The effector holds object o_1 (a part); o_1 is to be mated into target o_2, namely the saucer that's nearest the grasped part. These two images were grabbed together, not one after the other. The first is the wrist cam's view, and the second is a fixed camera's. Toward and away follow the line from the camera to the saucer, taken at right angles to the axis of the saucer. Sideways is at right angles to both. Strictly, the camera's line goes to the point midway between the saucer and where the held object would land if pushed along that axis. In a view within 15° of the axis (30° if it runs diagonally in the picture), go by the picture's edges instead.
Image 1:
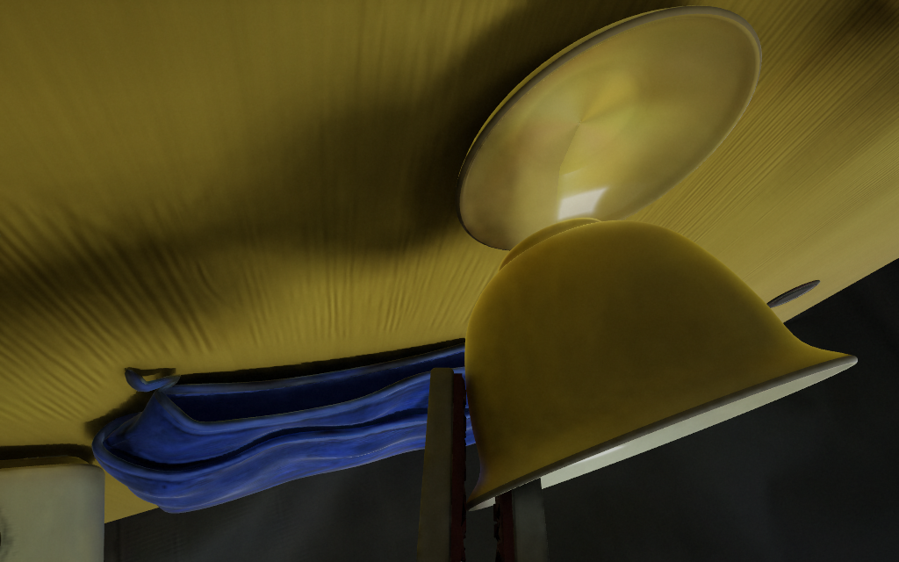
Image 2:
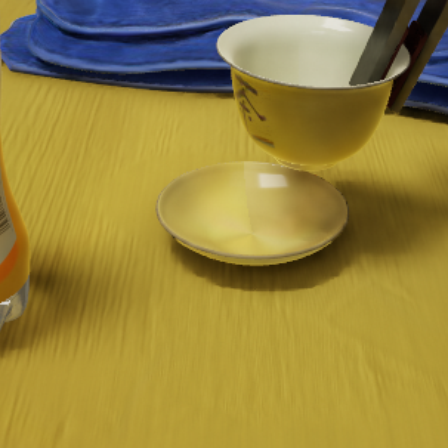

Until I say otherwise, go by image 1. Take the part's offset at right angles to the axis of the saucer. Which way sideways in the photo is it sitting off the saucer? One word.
left

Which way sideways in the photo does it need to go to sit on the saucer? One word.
right

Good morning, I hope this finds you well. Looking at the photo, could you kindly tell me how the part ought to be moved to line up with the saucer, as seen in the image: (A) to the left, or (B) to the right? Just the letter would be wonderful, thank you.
B
